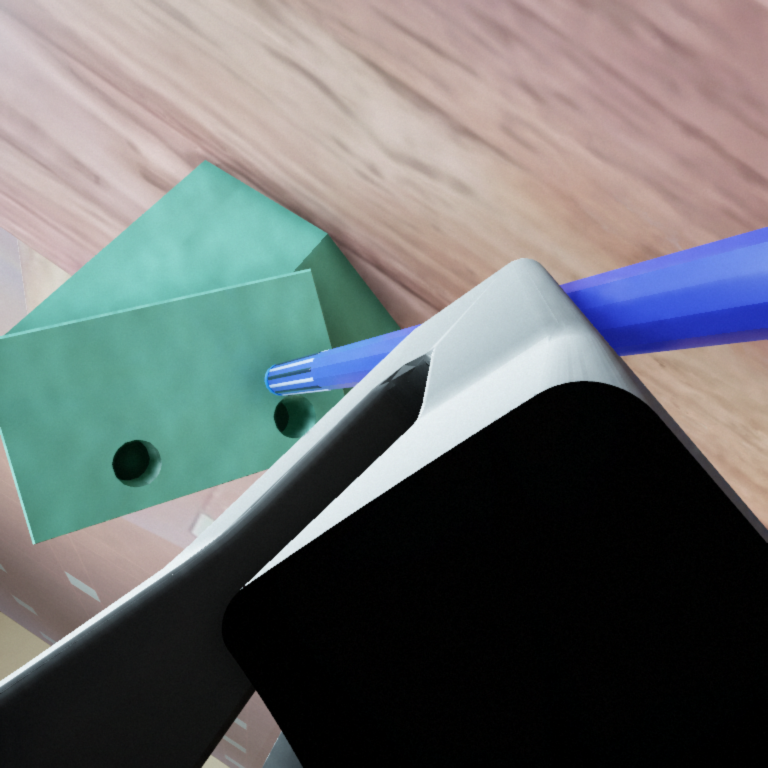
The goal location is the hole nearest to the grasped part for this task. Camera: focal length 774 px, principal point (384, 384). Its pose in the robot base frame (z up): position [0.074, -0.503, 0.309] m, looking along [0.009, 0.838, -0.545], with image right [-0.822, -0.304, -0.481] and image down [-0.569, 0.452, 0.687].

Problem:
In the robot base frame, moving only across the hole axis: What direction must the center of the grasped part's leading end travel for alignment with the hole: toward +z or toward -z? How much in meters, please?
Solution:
0.003 m +z
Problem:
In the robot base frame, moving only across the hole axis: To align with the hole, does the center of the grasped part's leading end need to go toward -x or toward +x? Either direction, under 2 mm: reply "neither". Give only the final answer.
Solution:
-x
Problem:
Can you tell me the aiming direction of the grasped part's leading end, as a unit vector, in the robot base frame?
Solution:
[0.28, 0.91, -0.31]
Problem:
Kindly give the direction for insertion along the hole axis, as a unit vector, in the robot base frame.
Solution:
[0.31, 0.91, -0.28]
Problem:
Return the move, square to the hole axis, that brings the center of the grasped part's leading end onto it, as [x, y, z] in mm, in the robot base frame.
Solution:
[-7.7, 3.4, 2.7]
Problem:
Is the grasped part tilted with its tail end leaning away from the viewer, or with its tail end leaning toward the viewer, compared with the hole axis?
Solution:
toward
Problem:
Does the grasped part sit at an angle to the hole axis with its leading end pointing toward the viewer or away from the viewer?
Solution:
away
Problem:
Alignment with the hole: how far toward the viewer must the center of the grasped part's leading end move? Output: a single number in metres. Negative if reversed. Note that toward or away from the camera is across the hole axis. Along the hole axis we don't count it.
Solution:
-0.003
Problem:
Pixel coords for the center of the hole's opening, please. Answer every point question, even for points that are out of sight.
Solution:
(295, 416)
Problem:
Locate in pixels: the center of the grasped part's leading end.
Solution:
(278, 379)
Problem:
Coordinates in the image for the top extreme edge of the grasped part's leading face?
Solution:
(277, 363)
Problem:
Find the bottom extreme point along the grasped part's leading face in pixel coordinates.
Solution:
(280, 395)
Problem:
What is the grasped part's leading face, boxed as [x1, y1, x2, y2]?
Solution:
[263, 363, 294, 395]
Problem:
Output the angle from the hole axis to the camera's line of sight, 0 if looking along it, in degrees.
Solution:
17
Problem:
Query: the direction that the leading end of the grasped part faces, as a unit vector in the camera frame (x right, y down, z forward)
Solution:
[-0.36, 0.04, 0.93]
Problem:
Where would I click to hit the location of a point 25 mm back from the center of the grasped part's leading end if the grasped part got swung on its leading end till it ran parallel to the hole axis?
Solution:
(316, 372)
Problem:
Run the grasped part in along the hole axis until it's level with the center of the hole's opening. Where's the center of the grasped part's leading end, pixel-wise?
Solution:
(275, 380)
